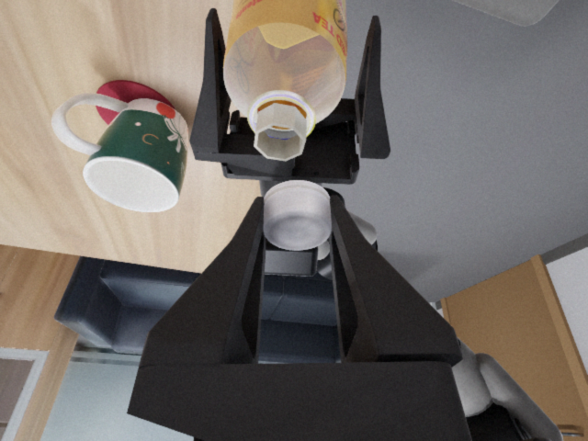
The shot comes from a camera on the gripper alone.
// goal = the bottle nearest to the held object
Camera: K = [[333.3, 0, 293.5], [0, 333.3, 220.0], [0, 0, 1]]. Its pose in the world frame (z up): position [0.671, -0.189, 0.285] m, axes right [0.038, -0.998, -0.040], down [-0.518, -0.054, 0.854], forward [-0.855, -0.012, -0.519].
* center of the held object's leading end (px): (296, 203)
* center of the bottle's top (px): (279, 143)
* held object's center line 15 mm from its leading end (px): (297, 231)
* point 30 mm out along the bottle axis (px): (274, 198)
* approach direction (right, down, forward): [0.04, -0.85, 0.52]
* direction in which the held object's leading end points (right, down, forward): [-0.01, -0.79, 0.61]
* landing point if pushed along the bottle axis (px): (298, 163)
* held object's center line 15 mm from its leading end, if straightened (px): (295, 233)
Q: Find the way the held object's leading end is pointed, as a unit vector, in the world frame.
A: [-0.12, 0.05, -0.99]
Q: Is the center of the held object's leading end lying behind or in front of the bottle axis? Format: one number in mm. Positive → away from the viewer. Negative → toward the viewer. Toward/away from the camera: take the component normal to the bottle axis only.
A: 12.7
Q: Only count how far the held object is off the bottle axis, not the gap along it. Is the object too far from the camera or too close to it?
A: Too far from the camera, by 12.7 mm.
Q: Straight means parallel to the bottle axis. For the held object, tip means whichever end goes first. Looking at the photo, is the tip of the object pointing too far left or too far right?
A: It's pointing too far left.
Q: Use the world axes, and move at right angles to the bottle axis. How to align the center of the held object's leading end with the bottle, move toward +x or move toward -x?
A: +x
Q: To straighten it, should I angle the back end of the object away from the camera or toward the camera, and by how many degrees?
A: Away from the camera, 7 degrees
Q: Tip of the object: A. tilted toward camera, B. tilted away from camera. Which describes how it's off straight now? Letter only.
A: B
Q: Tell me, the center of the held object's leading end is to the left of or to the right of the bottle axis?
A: right
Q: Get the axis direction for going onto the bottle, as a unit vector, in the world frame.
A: [0.00, 0.00, -1.00]
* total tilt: 7°
